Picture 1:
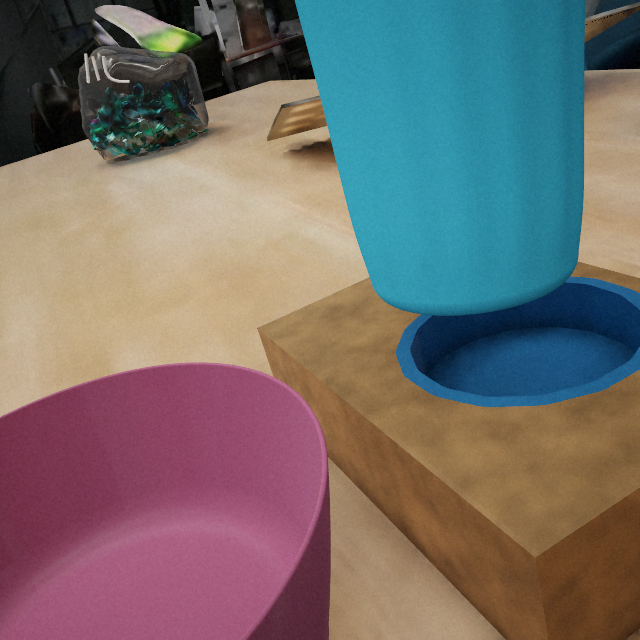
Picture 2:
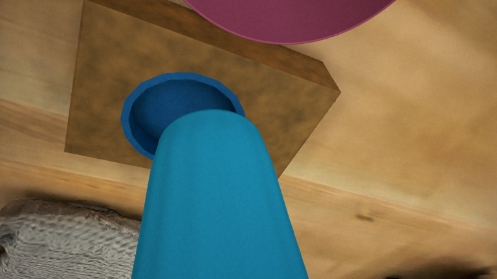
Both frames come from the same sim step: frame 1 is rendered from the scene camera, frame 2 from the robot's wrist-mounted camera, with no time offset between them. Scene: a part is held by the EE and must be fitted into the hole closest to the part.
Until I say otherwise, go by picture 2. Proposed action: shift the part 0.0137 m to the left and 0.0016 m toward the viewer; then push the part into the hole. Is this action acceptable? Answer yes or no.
No. Swing the part's back end 6° toward the viewer, pivoting on its leading end. Then make that move, and guide it straight in.
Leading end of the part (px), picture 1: (473, 282)
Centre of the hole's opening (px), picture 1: (521, 331)
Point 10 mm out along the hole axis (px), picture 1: (516, 298)
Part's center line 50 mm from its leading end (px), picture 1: (449, 92)
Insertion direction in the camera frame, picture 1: [0.25, 0.87, 0.42]
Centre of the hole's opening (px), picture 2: (185, 125)
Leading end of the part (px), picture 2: (210, 142)
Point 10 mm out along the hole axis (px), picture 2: (184, 137)
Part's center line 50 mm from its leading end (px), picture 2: (216, 228)
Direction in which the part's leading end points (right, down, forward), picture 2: [-0.13, -0.73, 0.67]
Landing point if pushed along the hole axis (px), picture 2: (210, 127)
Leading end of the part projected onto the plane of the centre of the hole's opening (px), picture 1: (479, 321)
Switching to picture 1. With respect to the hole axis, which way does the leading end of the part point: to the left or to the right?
Left
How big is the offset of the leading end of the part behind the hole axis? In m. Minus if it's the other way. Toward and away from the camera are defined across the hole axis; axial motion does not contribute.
0.0091
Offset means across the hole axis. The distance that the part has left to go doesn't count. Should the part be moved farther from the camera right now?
No
